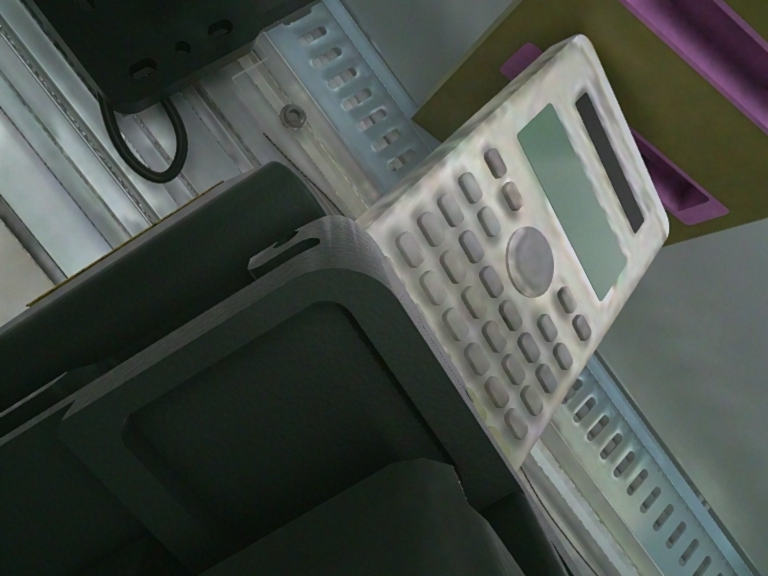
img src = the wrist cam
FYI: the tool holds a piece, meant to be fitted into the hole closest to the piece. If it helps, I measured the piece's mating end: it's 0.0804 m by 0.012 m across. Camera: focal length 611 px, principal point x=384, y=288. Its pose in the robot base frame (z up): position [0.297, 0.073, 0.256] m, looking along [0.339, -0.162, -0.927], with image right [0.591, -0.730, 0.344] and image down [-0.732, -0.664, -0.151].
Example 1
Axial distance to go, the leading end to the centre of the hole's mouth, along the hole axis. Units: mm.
11.0 mm
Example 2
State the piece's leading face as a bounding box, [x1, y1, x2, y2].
[559, 33, 672, 228]
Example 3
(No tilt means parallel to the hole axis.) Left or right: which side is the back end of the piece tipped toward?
Left
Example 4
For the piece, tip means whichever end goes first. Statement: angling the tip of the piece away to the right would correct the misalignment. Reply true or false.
false
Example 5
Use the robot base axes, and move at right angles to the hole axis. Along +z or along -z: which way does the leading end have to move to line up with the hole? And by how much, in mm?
-z, 13.9 mm
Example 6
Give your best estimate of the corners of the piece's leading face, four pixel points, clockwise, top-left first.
x=559, y=48, x=590, y=33, x=672, y=222, x=641, y=228
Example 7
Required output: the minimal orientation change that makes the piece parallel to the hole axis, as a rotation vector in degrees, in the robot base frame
[2, -12, 15]
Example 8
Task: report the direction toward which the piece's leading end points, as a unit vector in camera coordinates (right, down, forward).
[0.59, -0.60, 0.54]
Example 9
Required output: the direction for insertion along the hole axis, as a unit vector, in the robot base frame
[0.99, 0.14, 0.00]
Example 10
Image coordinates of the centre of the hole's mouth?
x=615, y=141
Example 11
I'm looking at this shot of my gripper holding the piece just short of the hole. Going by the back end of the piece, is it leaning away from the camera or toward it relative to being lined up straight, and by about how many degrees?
Toward the camera, 18°
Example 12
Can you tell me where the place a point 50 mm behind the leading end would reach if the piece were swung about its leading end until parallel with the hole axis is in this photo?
x=562, y=250
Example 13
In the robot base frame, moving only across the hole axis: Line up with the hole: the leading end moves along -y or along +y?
-y
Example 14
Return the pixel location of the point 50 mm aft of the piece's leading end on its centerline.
x=555, y=213
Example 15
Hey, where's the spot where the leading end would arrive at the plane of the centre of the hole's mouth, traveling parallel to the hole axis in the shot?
x=628, y=116
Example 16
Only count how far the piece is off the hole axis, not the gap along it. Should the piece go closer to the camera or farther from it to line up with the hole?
Farther
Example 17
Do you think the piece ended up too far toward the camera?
Yes
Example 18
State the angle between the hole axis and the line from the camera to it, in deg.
51°
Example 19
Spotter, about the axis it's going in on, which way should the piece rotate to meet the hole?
Counterclockwise
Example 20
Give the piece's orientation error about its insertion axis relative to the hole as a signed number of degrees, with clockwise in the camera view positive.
16°
